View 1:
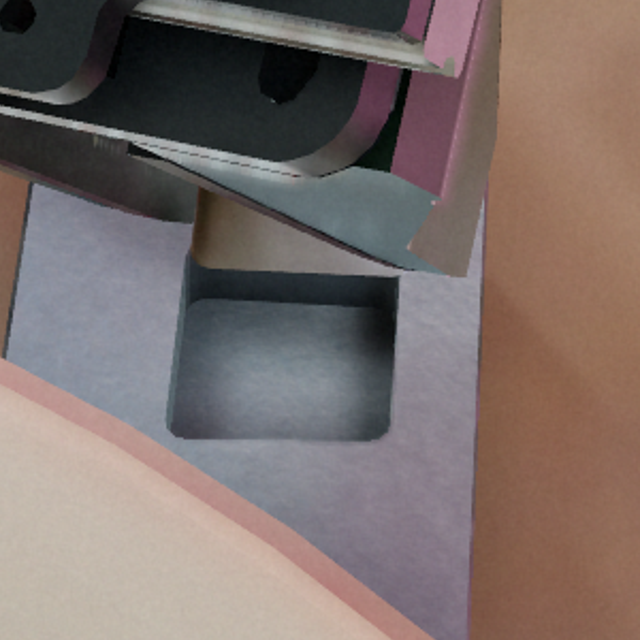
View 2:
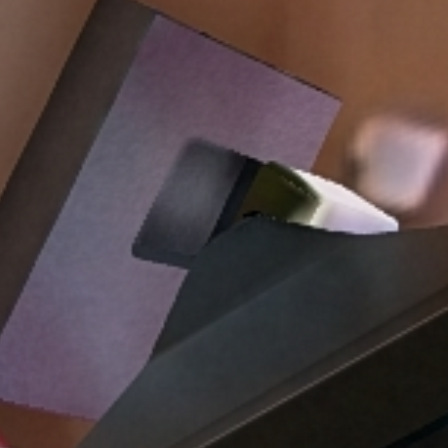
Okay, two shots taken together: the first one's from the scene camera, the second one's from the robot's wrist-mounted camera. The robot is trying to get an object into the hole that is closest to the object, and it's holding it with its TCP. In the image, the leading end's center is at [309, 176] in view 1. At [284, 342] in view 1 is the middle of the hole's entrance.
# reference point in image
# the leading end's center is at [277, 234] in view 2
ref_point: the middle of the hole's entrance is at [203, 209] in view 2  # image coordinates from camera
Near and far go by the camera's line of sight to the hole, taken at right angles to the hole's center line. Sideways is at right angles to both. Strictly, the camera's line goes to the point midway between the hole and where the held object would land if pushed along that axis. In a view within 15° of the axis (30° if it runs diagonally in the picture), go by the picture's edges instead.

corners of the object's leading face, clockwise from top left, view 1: [210, 67], [425, 91], [414, 291], [188, 265]
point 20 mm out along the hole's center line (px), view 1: [291, 205]
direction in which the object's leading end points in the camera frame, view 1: [-0.02, 0.63, 0.78]
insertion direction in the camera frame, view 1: [0.05, 0.65, 0.76]
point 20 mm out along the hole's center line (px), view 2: [261, 254]
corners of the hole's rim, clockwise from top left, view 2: [187, 131], [275, 167], [219, 283], [127, 254]
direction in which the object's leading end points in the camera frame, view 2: [-0.57, -0.27, 0.78]
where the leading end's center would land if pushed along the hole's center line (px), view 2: [218, 193]
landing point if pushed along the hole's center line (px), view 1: [302, 311]

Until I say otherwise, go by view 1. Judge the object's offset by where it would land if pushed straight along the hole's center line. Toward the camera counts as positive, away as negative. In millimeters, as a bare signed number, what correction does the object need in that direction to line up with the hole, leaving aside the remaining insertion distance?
4

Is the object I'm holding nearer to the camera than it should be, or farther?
It's farther than it should be.

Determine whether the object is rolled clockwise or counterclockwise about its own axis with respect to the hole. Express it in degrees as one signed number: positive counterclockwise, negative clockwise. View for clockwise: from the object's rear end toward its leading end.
0

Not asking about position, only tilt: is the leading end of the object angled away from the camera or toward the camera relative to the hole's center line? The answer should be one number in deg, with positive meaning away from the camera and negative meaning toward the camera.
1

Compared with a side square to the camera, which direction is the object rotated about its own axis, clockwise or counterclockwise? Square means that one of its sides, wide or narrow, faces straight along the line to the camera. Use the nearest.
counterclockwise
